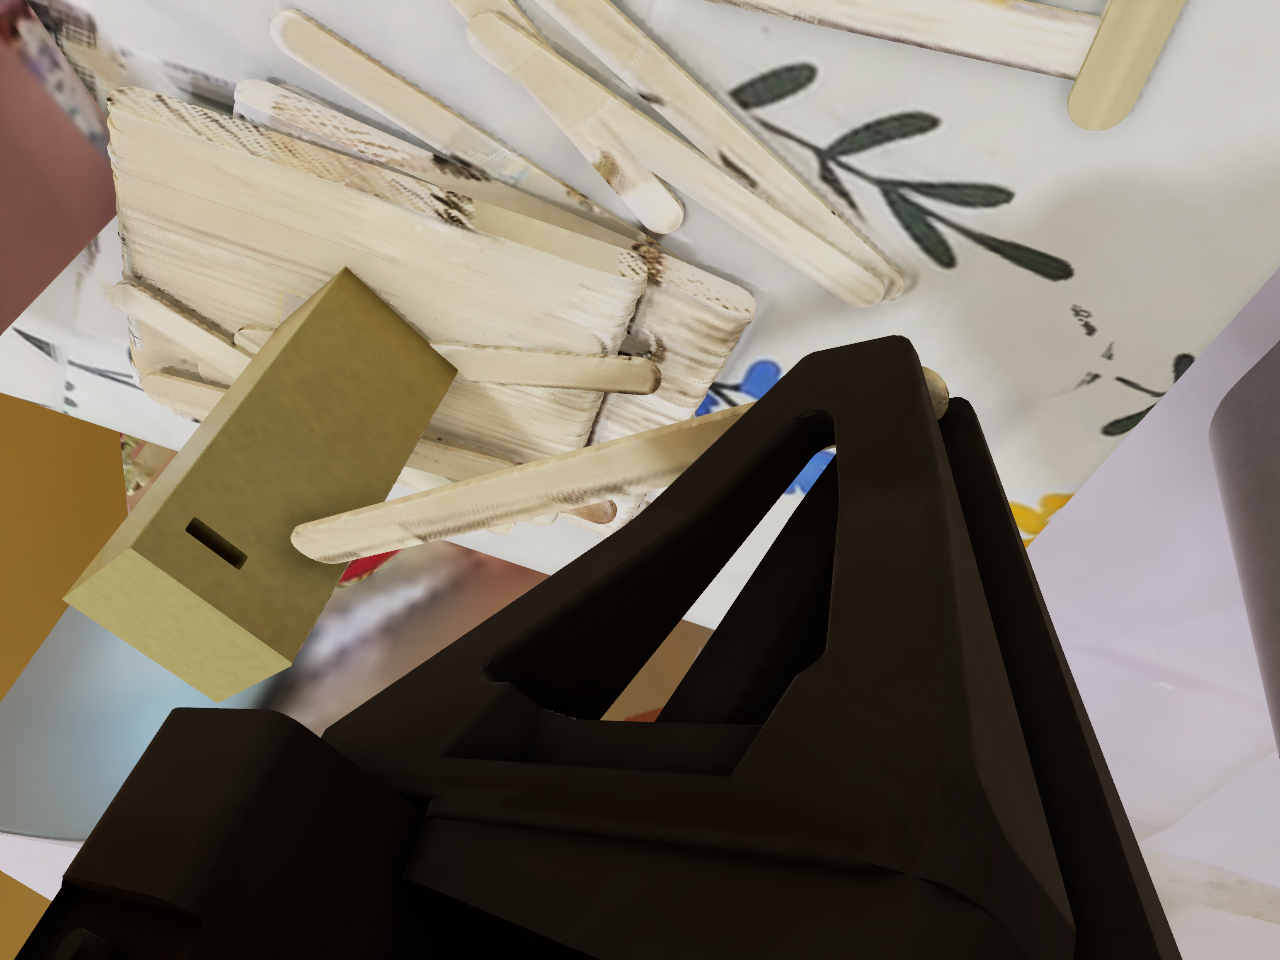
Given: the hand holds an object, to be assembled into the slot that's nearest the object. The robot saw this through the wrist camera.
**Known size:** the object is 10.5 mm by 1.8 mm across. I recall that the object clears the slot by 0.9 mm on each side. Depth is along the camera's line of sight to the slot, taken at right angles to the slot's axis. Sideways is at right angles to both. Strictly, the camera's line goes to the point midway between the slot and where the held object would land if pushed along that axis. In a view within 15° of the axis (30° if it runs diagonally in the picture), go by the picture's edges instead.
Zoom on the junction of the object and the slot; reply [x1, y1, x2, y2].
[200, 350, 520, 670]
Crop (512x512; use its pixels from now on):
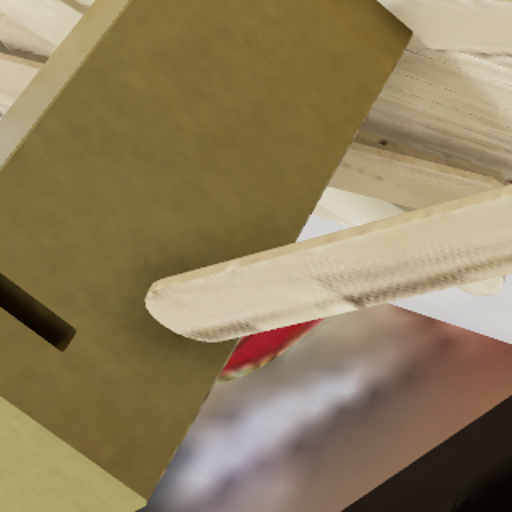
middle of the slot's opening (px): [27, 309]
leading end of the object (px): [163, 317]
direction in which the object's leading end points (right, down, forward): [-0.81, 0.20, 0.55]
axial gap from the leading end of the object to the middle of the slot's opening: 11.5 mm
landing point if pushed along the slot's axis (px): [112, 349]
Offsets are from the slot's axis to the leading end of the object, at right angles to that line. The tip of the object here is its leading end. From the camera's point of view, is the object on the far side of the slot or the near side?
The far side
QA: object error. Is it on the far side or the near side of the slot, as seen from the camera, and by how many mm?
Far side, 6.1 mm
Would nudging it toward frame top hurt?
No
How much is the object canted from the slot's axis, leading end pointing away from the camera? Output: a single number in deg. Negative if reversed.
-0.5
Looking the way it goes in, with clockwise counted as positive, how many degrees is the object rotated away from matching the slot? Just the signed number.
-7.7
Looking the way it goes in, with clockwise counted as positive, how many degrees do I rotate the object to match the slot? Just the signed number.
+7.7
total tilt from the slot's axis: 11.6°
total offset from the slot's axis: 11.0 mm
